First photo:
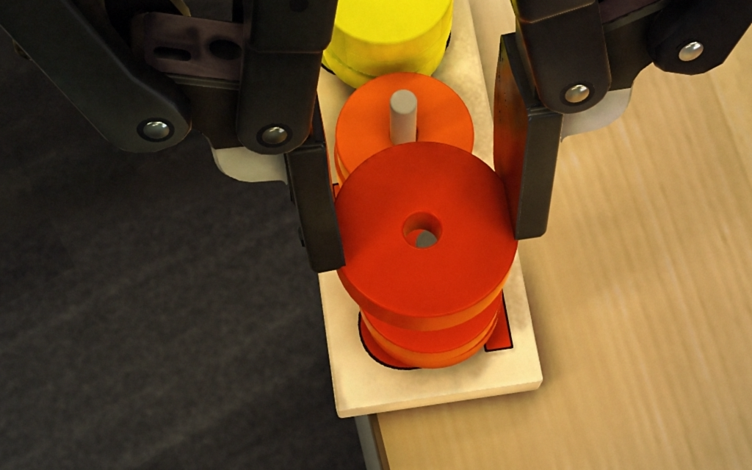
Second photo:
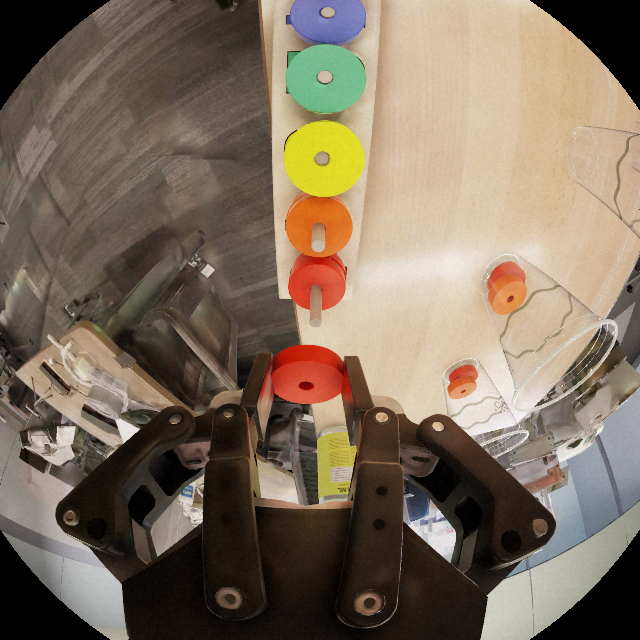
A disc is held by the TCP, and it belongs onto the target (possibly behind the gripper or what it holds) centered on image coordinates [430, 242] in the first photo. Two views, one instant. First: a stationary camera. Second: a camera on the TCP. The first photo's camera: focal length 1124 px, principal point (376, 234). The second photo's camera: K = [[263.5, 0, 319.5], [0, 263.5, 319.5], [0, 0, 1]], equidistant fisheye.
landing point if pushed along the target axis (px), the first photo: (420, 279)
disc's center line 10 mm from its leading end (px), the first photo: (424, 226)
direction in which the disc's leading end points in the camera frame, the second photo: [-0.02, -0.67, 0.75]
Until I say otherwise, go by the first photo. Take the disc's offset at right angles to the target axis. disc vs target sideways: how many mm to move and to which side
2 mm, right
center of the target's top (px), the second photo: (315, 323)
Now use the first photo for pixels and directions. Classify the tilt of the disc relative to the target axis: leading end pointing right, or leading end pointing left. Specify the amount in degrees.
0°
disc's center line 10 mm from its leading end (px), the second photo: (307, 385)
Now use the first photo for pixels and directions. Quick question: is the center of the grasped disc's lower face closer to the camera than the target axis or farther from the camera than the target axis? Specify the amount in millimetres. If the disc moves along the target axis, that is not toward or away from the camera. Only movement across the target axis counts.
closer, 9 mm
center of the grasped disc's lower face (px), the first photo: (422, 244)
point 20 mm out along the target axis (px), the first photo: (433, 211)
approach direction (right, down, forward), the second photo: [-0.01, -0.68, 0.73]
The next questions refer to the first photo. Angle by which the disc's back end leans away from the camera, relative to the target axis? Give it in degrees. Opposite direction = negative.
1
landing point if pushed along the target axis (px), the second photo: (308, 333)
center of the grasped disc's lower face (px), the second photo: (307, 368)
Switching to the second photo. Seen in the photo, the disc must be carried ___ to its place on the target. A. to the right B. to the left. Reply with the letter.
A
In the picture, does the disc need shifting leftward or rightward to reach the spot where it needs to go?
It needs shifting rightward.
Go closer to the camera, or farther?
Closer.
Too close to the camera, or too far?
Too far.
